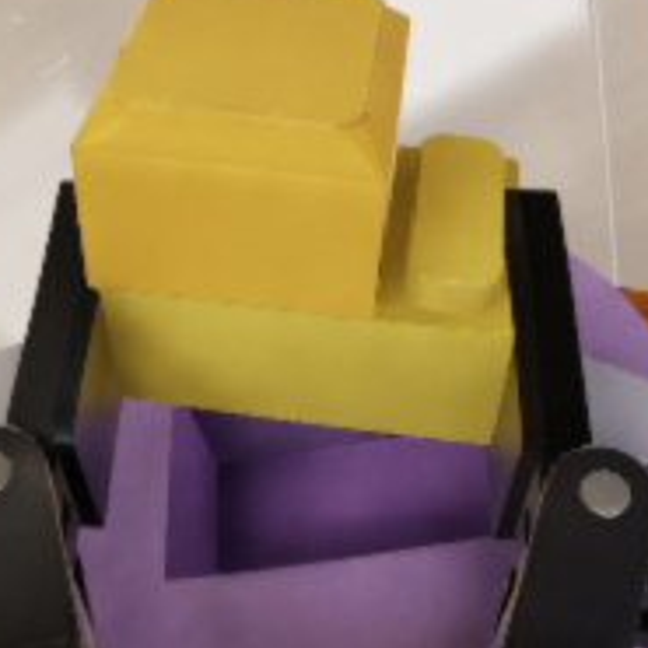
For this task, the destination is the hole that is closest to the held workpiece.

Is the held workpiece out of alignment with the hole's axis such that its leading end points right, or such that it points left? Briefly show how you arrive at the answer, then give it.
Leading end at (313, 328)
30 mm back along its center line: (323, 143)
If it were straight, that would be at (255, 158)
The difference has a component of 69.1 px right
At about 8.97 px/mm, that's 69.1 / 8.97 = 7.7 mm
Its tail end leans asin(7.7 / 30) = 15° that way, so its leading end points left
Answer: Left
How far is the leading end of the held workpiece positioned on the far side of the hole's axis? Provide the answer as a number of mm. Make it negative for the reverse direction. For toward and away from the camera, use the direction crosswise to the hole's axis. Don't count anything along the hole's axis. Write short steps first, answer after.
Leading end at (313, 328), hole at (342, 449)
Gap along the axis ≈ 18.5 mm
Pushed straight in, it lands at (341, 409)
Its miss has a component of 37.9 px away from the camera
Scale that way ≈ 5.74 px/mm
Offset = 37.9 / 5.74 = 6.6 mm
Answer: +6.6
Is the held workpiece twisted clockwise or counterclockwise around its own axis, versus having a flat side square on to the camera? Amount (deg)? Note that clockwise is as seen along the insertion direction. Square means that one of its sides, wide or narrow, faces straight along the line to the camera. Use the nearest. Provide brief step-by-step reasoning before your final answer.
Across its leading end, its midline runs from (134, 304) to (496, 350)
Square to the camera, that would run from (131, 317) to (496, 337)
So it's rolled about 5° clockwise
Answer: Clockwise, 5°
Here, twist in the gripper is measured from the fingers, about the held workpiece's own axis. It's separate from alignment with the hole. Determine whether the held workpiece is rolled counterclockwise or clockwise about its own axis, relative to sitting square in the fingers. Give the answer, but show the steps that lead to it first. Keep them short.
Across its leading end, its midline runs from (134, 304) to (496, 350)
Square in the fingers, that would run from (130, 318) to (495, 335)
So it's rolled about 6° clockwise
Answer: Clockwise
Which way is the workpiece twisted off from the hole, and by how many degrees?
Clockwise, 10°
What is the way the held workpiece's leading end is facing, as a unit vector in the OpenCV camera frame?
[-0.06, 0.75, 0.66]
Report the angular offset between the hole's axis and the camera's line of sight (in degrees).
35°
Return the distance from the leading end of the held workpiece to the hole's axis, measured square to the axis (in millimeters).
6.8 mm
